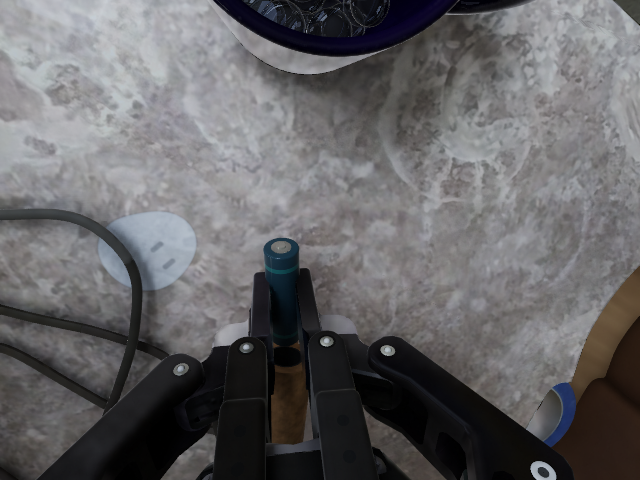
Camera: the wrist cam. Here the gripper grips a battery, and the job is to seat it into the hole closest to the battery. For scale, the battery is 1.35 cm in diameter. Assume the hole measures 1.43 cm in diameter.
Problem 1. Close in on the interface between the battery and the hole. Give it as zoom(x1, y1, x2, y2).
zoom(180, 220, 390, 430)
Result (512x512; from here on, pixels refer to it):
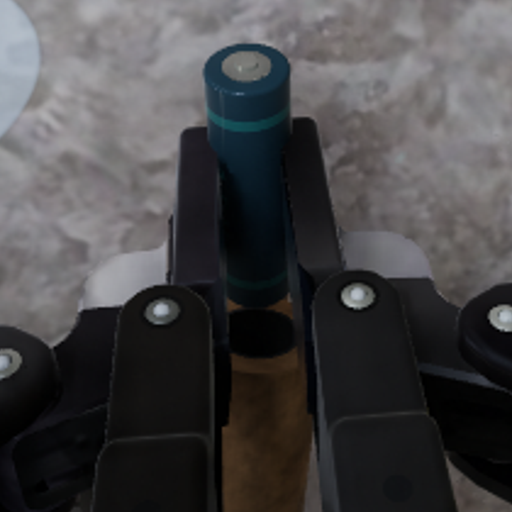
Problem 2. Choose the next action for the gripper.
Tilt the battery's back end 6° right and 18° to the far side, pivoting on its leading end. Move the battery 0.7 mm right and 4.0 mm to the near side. Then slide it straight in.
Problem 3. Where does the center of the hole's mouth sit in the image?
(256, 331)
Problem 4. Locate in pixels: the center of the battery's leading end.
(257, 281)
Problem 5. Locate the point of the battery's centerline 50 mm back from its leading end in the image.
(246, 62)
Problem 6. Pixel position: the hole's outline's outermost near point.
(254, 355)
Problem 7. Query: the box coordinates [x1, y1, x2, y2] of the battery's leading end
[220, 254, 294, 311]
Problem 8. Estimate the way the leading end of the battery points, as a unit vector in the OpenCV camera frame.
[-0.02, 0.81, 0.58]
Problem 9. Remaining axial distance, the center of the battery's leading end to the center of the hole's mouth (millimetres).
7.9 mm
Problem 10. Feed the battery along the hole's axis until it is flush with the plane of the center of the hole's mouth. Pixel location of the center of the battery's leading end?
(254, 318)
